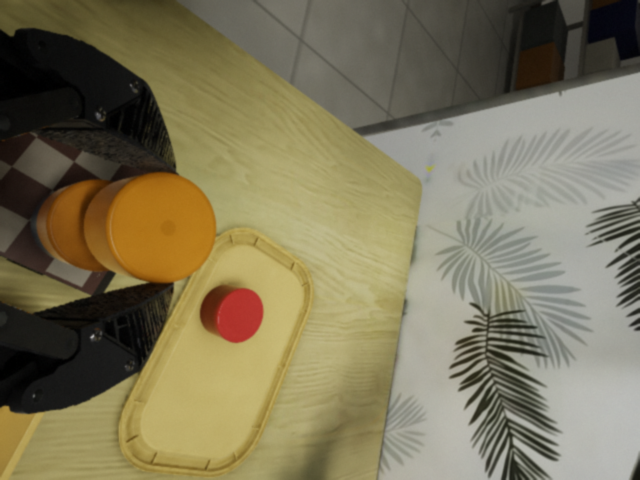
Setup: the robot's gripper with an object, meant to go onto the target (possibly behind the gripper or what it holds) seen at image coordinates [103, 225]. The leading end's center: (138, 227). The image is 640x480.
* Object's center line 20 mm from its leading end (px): (153, 227)
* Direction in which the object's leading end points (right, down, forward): [-0.72, -0.03, 0.69]
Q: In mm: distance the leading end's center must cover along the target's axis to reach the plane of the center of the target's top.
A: Unclear when looking along the axis: probably 20 to 46 mm. A look from the side would settle it.
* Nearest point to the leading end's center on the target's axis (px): (118, 226)
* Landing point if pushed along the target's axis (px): (122, 227)
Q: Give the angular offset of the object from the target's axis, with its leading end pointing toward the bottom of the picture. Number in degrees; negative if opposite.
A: 0
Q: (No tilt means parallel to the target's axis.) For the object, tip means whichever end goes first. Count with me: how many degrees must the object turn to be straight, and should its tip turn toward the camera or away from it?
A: 2 degrees, away from the camera.
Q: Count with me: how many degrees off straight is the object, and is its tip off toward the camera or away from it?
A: 2 degrees, toward the camera.
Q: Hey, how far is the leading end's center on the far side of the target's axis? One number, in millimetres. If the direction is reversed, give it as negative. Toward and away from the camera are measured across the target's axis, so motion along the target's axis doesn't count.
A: 10.3
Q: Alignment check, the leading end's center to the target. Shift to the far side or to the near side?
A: Near side
